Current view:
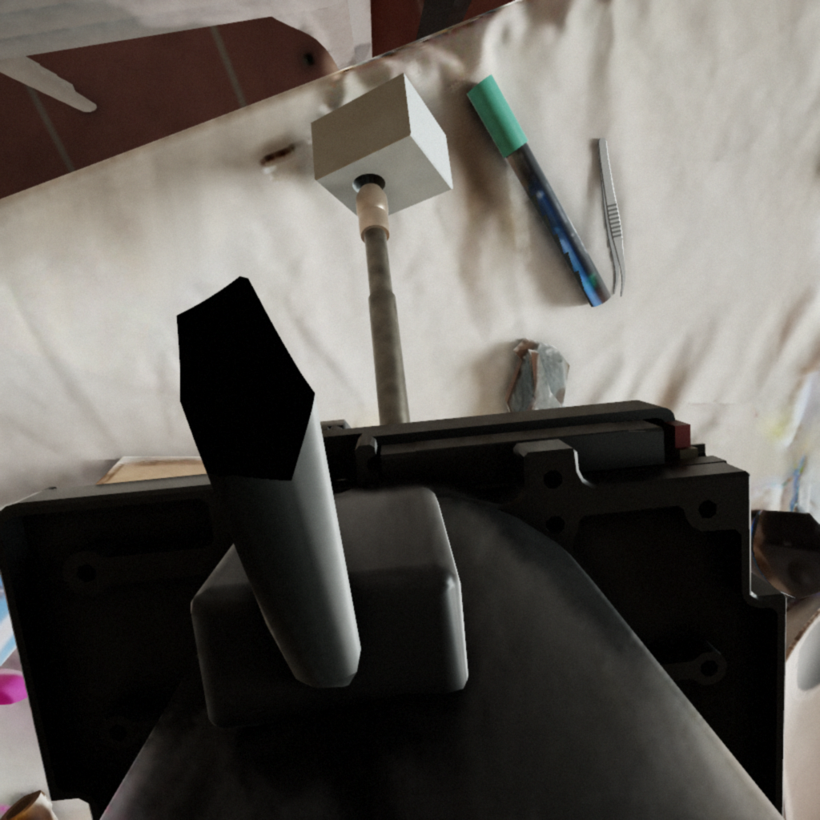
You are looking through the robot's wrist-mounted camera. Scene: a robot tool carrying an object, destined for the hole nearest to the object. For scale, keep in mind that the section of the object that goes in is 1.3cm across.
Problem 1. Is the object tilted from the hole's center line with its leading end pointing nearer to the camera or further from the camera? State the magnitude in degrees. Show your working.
Leading end at (370, 191)
50 mm back along its center line: (380, 282)
If it were straight, that would be at (380, 299)
The difference has a component of 13.2 px nearer to the camera
At about 1.16 px/mm, that's 13.2 / 1.16 = 11.4 mm
Its tail end leans asin(11.4 / 50) = 13° that way, so its leading end points further from the camera
So: further, 13°
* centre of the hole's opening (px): (368, 184)
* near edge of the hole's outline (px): (367, 173)
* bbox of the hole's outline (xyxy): [352, 173, 385, 194]
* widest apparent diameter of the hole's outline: 32 px
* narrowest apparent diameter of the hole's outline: 21 px
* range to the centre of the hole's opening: 24.7 cm
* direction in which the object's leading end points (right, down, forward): [-0.11, -0.89, 0.45]
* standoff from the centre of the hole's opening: 2.9 mm
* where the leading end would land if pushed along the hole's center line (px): (369, 185)
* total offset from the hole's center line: 0.5 mm
